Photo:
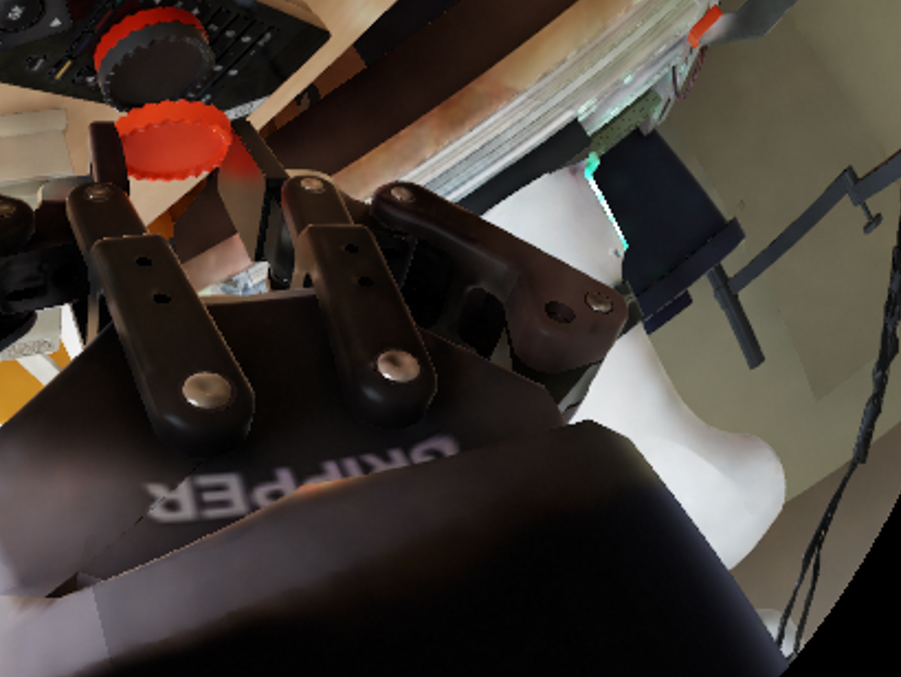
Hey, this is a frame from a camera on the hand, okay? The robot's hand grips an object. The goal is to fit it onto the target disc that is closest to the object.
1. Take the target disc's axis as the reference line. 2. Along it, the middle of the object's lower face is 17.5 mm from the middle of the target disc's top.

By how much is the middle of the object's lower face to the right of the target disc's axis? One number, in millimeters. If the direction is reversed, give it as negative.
-3.3

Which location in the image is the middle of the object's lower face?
(169,133)

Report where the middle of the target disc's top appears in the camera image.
(159,78)

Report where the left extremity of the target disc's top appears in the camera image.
(104,101)

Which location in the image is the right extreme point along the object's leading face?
(231,121)

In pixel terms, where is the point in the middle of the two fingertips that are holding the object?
(167,153)

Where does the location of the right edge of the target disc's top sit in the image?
(214,55)

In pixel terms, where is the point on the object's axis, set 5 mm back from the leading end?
(171,150)

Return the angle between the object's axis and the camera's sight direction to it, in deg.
60

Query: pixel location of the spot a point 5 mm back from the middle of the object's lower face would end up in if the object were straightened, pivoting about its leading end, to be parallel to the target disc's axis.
(175,148)

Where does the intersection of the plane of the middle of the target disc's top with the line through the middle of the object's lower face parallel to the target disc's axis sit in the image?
(148,82)
